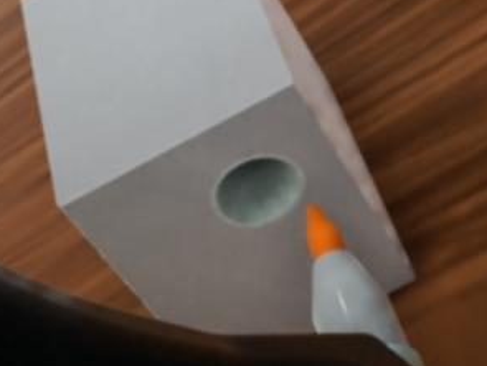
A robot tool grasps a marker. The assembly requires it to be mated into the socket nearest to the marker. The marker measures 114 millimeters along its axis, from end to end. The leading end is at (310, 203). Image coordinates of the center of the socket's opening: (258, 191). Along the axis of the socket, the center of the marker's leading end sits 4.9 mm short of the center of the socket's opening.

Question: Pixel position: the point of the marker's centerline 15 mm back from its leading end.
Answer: (345, 298)

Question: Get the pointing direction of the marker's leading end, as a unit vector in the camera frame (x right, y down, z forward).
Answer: [-0.30, -0.72, 0.62]

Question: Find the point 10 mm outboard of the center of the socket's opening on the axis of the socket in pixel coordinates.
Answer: (276, 242)

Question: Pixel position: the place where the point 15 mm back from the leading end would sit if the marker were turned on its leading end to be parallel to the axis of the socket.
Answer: (342, 284)

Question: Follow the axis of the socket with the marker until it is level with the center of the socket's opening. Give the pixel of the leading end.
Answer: (301, 179)

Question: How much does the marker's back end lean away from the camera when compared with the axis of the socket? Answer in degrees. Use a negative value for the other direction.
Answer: 12.3

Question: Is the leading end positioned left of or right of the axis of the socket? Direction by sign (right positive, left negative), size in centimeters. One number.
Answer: 0.61

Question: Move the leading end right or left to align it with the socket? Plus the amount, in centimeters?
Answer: left, 0.61 cm
